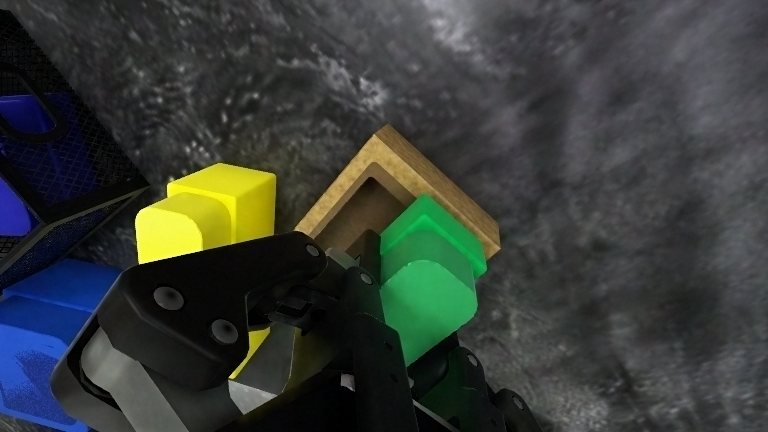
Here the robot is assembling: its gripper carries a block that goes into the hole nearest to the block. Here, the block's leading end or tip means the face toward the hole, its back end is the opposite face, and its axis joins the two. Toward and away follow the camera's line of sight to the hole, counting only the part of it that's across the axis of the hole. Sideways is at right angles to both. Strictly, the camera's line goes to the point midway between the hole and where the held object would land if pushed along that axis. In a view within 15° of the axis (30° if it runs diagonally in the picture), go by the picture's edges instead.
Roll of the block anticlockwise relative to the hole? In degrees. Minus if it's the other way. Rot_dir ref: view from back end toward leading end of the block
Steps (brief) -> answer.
Across its leading end, its midline runs from [369, 244] to [426, 290]
Matched to the hole, that would run from [368, 245] to [427, 290]
So it's rolled about 2° clockwise
Answer: -2
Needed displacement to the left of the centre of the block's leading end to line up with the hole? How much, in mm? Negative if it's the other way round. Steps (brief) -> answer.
Leading end at [398, 268], hole at [352, 256]
Gap along the axis ≈ 3.9 mm
Pushed straight in, it lands at [400, 264]
Its miss has a component of 46.1 px to the right
Scale that way ≈ 2.37 px/mm
Offset = 46.1 / 2.37 = 19.5 mm
Answer: 19.5
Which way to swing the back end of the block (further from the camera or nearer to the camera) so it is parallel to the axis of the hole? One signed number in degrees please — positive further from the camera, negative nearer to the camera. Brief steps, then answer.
Leading end at [398, 268]
30 mm back along its center line: [392, 315]
If it were straight, that would be at [383, 308]
The difference has a component of 2.9 px further from the camera
At about 2.43 px/mm, that's 2.9 / 2.43 = 1.2 mm
Its back end leans asin(1.2 / 30) = 2° that way, so its leading end points nearer to the camera
Answer: -2
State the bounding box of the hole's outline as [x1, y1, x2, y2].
[279, 174, 434, 326]
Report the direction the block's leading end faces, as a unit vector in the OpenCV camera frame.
[0.10, -0.44, 0.89]
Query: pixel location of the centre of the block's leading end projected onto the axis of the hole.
[349, 260]
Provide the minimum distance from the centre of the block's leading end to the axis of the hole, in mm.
20.8 mm
